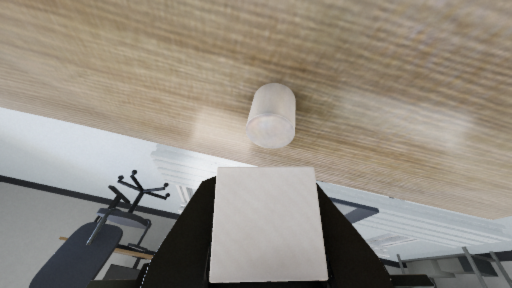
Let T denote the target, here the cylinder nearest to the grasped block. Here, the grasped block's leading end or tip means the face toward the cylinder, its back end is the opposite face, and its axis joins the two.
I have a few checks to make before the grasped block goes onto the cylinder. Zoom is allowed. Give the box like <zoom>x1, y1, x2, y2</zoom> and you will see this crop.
<zoom>130, 50, 350, 270</zoom>
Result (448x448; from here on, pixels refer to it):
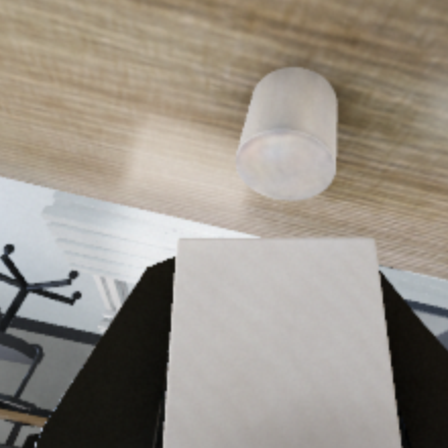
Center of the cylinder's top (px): (284, 169)
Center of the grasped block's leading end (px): (262, 263)
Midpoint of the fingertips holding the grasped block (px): (260, 295)
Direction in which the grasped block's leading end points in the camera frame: [-0.01, -0.95, 0.33]
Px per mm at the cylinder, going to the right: 3.5
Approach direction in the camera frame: [0.15, -0.76, 0.63]
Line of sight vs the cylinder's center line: 46°
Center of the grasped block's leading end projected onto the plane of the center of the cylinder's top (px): (277, 167)
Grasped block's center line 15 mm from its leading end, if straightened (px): (252, 329)
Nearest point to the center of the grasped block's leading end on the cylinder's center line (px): (270, 265)
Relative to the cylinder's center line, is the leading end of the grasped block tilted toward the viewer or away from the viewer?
Toward
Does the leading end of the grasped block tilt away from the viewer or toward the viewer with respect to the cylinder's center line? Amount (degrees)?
Toward, 21°
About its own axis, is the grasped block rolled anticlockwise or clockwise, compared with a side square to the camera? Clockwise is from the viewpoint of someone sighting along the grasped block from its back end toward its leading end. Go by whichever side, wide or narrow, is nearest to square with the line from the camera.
Clockwise
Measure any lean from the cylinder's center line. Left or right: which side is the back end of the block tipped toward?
Right
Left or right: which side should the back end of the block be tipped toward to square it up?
Left
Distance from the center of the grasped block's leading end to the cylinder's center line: 2.0 mm
